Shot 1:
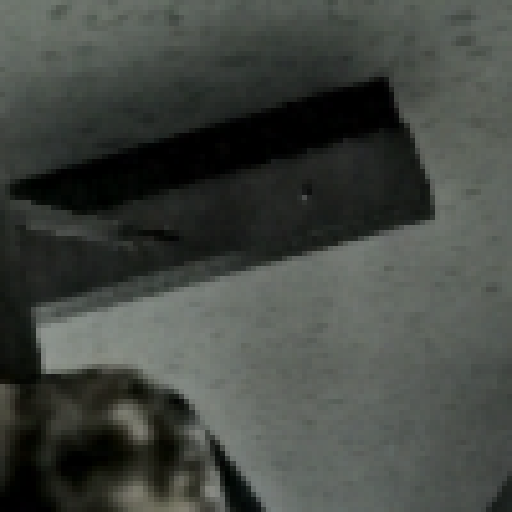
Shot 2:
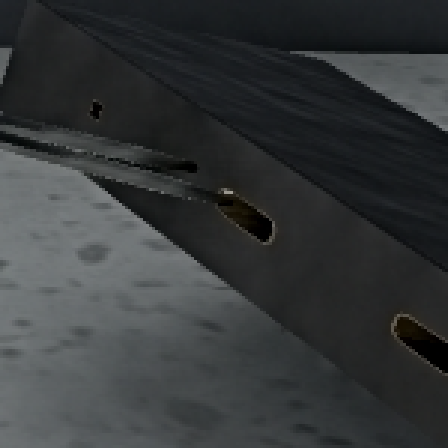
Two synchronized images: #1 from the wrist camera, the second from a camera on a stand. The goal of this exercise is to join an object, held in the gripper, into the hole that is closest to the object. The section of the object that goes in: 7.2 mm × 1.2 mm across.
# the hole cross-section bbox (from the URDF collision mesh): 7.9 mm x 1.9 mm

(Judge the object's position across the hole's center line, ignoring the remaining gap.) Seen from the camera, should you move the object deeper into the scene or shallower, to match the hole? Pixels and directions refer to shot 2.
Shallower

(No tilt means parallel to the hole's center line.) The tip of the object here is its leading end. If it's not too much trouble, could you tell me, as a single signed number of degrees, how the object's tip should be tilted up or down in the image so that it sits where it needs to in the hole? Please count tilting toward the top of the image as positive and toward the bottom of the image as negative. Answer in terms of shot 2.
+3°

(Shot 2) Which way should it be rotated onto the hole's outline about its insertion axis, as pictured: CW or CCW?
CCW

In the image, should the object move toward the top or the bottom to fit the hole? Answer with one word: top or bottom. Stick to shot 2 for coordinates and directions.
bottom
